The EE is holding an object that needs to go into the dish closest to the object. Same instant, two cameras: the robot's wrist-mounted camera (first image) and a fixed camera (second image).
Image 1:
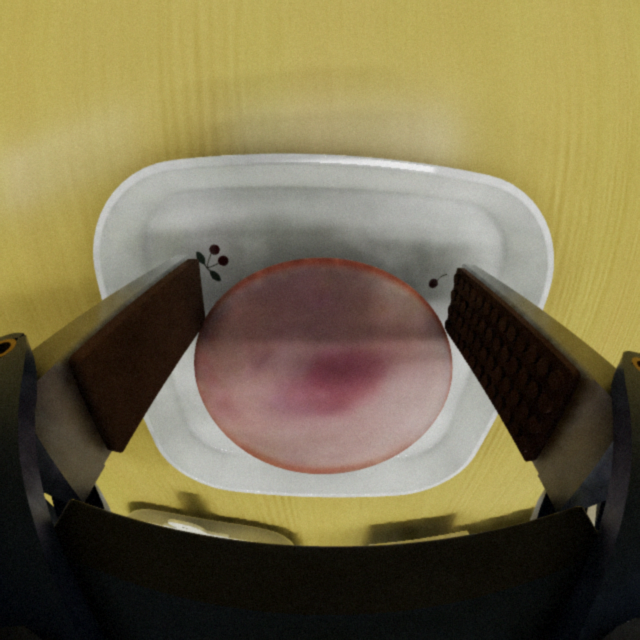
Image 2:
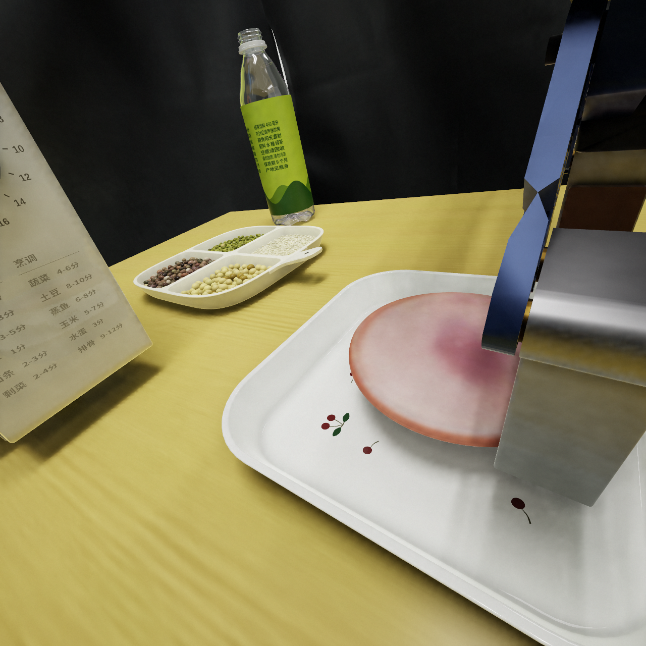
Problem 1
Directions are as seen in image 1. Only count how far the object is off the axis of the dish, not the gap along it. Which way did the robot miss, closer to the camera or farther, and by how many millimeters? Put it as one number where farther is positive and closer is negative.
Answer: -5.9 mm
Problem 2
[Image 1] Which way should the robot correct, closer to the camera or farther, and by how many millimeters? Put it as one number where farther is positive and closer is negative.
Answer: +5.9 mm
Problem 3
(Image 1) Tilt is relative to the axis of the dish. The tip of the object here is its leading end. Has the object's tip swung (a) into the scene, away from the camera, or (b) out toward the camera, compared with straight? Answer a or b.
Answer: a
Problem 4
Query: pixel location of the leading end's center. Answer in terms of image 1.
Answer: (322, 385)
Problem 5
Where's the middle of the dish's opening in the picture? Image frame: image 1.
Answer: (321, 392)
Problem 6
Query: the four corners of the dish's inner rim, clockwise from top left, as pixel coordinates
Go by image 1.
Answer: (85, 183), (566, 204), (451, 488), (178, 481)
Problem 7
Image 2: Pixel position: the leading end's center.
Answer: (457, 353)
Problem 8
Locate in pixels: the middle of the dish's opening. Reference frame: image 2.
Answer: (443, 356)
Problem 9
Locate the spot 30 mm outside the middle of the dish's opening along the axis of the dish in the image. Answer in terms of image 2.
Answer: (442, 292)
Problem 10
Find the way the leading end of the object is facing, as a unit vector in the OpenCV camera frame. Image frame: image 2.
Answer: [0.13, 0.82, 0.56]
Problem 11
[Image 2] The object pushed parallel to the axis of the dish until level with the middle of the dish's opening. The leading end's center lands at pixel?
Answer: (457, 359)
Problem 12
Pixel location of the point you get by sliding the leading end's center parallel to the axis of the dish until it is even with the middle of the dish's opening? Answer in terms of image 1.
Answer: (322, 379)
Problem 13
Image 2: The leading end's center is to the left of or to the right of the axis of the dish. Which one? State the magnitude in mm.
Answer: 5.6 mm right
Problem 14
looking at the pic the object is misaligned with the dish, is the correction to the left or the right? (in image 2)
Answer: to the left
